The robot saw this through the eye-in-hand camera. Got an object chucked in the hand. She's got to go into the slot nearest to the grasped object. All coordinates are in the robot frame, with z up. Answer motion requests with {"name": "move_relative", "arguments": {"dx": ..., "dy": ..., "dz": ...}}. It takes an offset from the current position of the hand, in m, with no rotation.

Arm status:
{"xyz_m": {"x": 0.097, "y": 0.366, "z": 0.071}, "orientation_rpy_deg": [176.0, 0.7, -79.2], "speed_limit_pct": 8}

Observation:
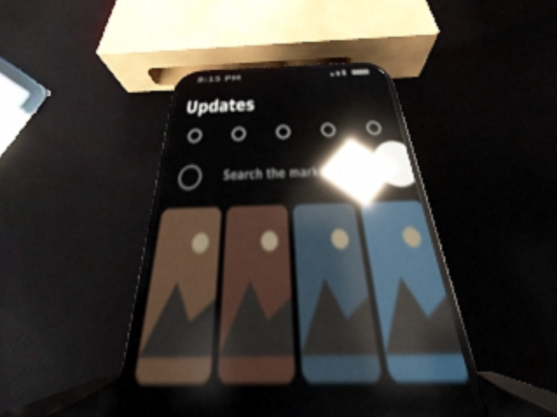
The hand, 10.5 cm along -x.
{"name": "move_relative", "arguments": {"dx": -0.105, "dy": 0.000, "dz": 0.000}}
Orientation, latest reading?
[176.0, 0.7, -79.2]
